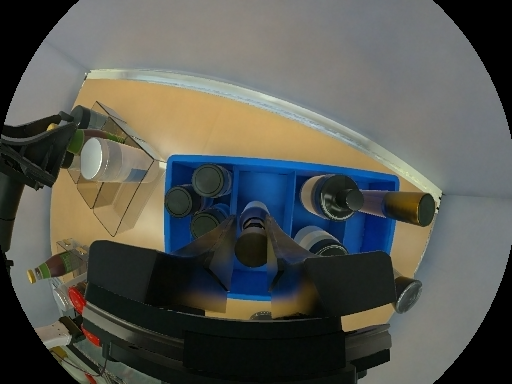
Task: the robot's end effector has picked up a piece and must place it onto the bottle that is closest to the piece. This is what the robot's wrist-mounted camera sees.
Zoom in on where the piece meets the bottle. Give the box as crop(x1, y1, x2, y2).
crop(210, 180, 310, 280)
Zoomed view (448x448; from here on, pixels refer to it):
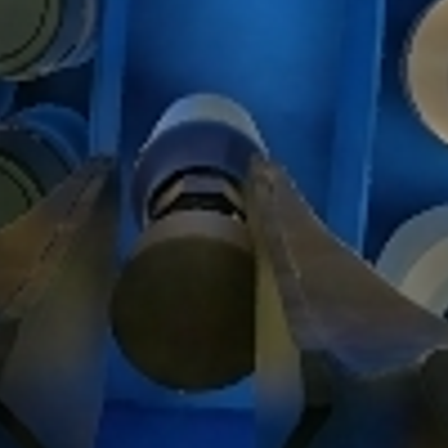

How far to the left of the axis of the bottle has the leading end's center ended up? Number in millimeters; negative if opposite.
0

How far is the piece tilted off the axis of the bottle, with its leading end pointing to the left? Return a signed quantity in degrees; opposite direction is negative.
-1

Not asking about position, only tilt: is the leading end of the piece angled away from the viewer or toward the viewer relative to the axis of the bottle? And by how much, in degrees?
0°

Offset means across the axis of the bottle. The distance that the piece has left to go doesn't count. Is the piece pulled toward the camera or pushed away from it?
pushed

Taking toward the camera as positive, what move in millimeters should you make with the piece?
3 mm

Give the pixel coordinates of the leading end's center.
(198, 282)

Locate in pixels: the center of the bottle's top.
(201, 240)

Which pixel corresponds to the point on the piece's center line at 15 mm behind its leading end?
(195, 310)

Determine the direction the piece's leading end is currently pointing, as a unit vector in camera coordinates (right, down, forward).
[0.02, -0.03, 1.00]

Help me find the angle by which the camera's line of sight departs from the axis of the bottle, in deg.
15°

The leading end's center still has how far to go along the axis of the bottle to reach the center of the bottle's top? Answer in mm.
Unclear from nearly end-on: probably 14 to 31 mm. A look from the side would settle it.

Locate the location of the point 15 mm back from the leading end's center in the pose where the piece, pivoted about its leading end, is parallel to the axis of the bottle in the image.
(196, 310)

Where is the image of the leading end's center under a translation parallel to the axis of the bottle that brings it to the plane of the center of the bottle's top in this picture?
(199, 256)
